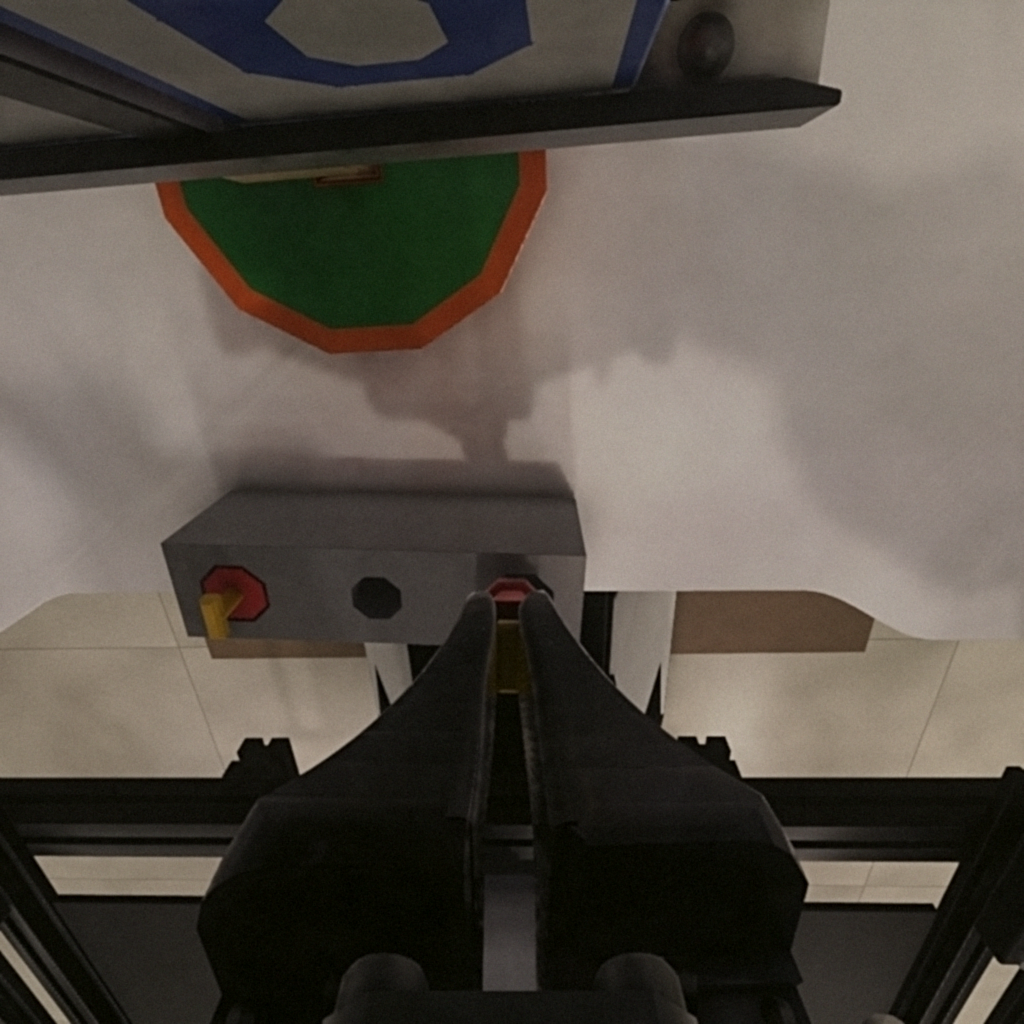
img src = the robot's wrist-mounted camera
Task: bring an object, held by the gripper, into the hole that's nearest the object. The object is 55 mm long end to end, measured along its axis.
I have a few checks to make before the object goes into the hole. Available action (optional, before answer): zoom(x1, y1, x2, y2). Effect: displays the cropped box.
zoom(360, 540, 750, 930)
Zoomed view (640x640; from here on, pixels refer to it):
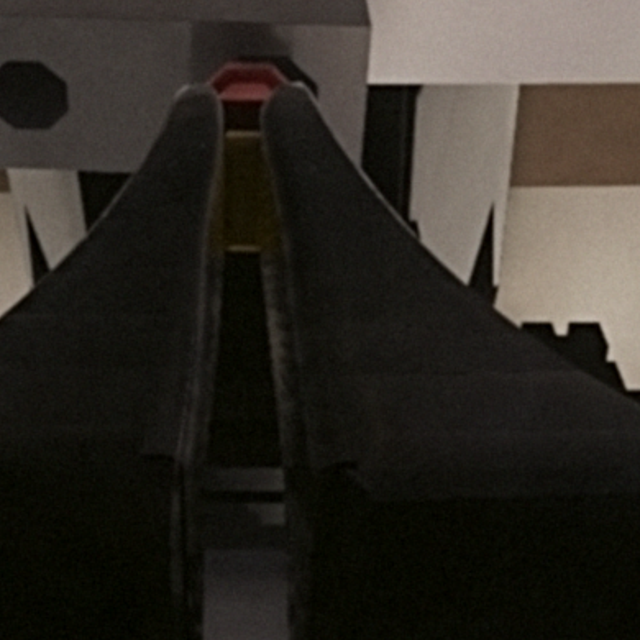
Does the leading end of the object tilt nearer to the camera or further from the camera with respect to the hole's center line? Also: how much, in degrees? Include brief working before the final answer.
If it were straight, the object would be seen about 35° from end-on
It's seen about 11° from end-on
Its back end leans 35 - 11 = 24° nearer to the camera, so its leading end points further from the camera
Answer: 24° further
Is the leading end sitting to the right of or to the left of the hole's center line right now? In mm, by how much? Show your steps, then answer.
Leading end at (248, 112), hole at (262, 103)
Gap along the axis ≈ 6.3 mm
Pushed straight in, it lands at (249, 93)
Its miss has a component of 13.3 px to the left
Scale that way ≈ 5.16 px/mm
Offset = 13.3 / 5.16 = 2.6 mm
Answer: 2.6 mm left
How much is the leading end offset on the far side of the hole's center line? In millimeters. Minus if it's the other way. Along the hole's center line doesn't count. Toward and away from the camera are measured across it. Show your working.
Leading end at (248, 112), hole at (262, 103)
Gap along the axis ≈ 6.3 mm
Pushed straight in, it lands at (249, 93)
Its miss has a component of 9.3 px nearer to the camera
Scale that way ≈ 4.33 px/mm
Offset = 9.3 / 4.33 = 2.1 mm
Answer: -2.1
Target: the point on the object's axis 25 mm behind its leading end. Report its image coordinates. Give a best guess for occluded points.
(246, 142)
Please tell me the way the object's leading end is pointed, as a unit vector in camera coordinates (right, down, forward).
[0.01, -0.01, 1.00]
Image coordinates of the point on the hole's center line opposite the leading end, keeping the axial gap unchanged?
(261, 122)
